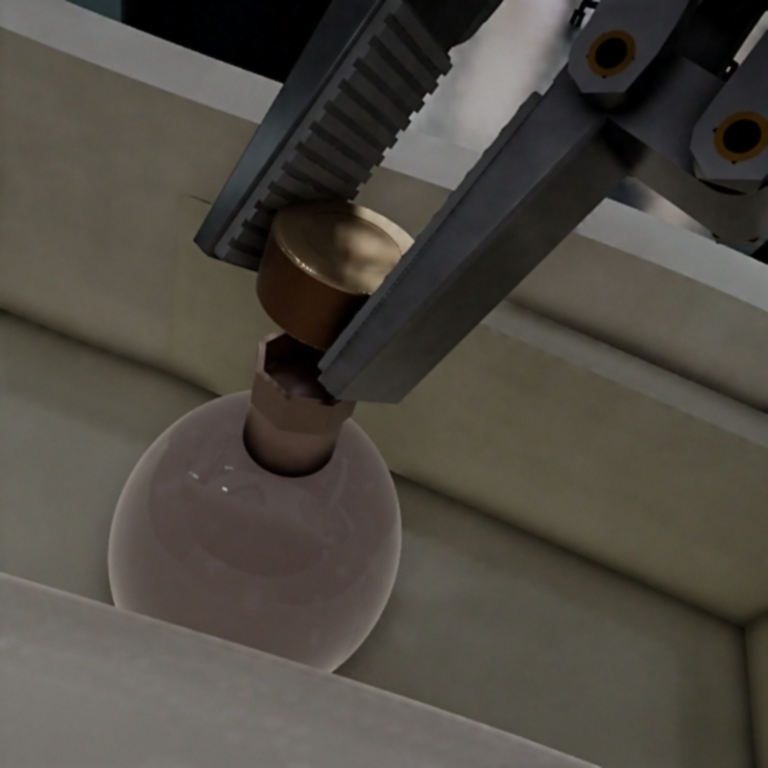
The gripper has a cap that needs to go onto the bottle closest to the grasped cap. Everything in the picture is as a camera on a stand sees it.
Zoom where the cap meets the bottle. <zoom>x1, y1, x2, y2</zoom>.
<zoom>180, 150, 490, 460</zoom>
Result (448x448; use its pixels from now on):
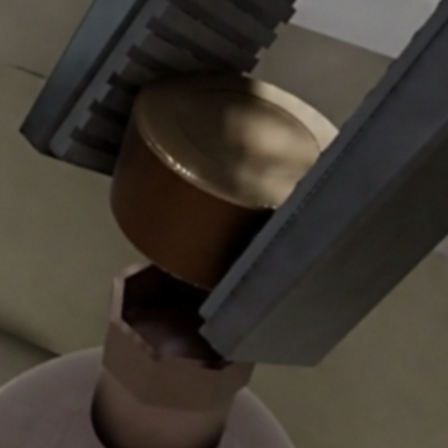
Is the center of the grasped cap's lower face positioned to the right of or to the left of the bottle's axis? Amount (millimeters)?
0.3 mm right
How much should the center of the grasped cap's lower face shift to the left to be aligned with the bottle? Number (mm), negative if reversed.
0.3
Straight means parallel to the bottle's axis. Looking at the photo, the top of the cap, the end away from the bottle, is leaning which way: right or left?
right
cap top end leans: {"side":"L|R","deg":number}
{"side":"R","deg":4}
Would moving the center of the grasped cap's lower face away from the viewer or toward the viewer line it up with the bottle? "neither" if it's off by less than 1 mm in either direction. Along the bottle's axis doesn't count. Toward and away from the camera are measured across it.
neither
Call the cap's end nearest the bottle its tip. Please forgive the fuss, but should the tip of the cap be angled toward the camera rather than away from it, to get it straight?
No
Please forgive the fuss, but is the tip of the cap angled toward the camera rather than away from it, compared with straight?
Yes
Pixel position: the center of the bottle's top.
(189, 308)
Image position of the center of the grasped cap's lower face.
(216, 222)
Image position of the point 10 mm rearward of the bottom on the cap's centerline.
(239, 162)
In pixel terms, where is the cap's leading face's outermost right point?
(318, 259)
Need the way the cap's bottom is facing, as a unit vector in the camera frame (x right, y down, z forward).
[-0.34, 0.69, 0.64]
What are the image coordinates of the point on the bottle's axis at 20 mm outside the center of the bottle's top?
(219, 205)
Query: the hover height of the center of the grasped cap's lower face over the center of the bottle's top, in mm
17.7
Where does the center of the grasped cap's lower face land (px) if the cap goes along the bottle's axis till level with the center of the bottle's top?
(190, 312)
